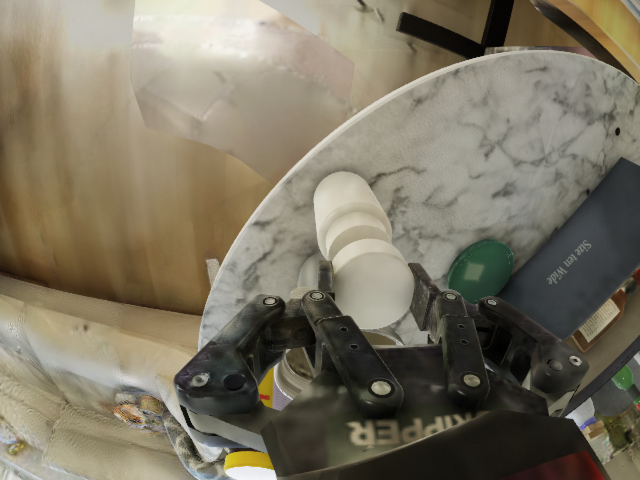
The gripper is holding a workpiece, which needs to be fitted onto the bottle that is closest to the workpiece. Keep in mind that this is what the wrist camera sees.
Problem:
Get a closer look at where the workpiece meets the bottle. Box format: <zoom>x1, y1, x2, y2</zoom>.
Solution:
<zoom>280, 200, 420, 340</zoom>
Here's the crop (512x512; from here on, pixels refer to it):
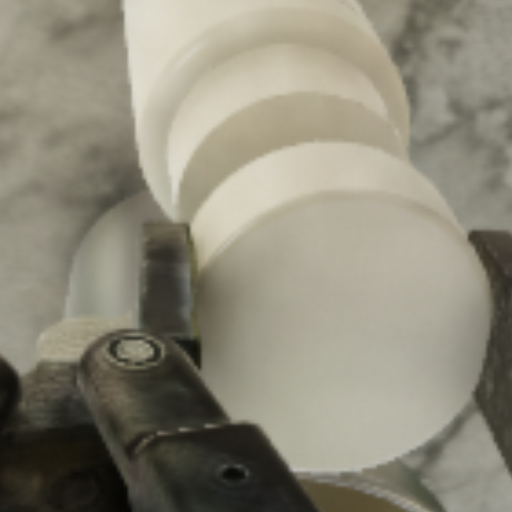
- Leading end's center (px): [322, 282]
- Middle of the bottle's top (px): [298, 204]
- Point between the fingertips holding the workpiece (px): [323, 277]
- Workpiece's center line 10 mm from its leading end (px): [332, 313]
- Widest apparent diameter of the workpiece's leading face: 292 px
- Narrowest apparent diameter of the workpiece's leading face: 261 px
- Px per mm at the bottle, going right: 6.0
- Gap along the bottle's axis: 18.8 mm
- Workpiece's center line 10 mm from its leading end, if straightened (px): [334, 321]
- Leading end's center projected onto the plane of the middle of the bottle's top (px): [301, 216]

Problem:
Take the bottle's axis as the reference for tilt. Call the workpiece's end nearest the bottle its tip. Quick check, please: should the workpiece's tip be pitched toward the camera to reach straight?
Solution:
Yes

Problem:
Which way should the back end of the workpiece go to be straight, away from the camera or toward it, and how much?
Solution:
Away from the camera, 9.0 degrees.

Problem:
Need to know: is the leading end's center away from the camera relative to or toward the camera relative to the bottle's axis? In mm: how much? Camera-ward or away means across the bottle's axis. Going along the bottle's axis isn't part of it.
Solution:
Away, 2.6 mm

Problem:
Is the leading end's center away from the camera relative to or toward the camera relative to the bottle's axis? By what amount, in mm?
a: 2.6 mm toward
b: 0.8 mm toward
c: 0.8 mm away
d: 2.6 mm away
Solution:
d
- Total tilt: 9.0°
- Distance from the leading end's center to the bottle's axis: 2.6 mm
